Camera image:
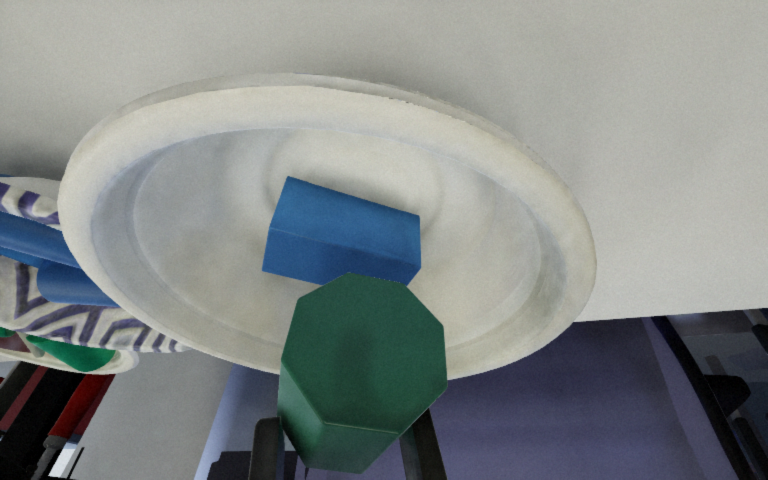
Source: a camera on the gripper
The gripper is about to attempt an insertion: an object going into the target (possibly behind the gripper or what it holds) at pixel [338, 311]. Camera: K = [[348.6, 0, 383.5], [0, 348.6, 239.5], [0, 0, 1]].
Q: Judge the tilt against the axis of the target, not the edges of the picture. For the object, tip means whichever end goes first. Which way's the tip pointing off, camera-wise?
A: Away from the camera.
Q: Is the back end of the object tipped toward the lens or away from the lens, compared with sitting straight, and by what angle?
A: Toward the lens, 4.7°
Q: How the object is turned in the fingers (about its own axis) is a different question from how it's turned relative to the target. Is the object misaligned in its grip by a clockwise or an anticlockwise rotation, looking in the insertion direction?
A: Clockwise
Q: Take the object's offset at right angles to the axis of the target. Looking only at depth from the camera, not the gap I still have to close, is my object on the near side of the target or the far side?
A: It's on the near side.
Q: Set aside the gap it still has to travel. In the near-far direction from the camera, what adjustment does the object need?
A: Move it farther from the camera.
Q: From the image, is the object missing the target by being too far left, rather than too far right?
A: No
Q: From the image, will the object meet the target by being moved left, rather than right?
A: Yes
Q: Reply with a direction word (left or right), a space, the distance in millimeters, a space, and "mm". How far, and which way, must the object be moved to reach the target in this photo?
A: left 7.8 mm
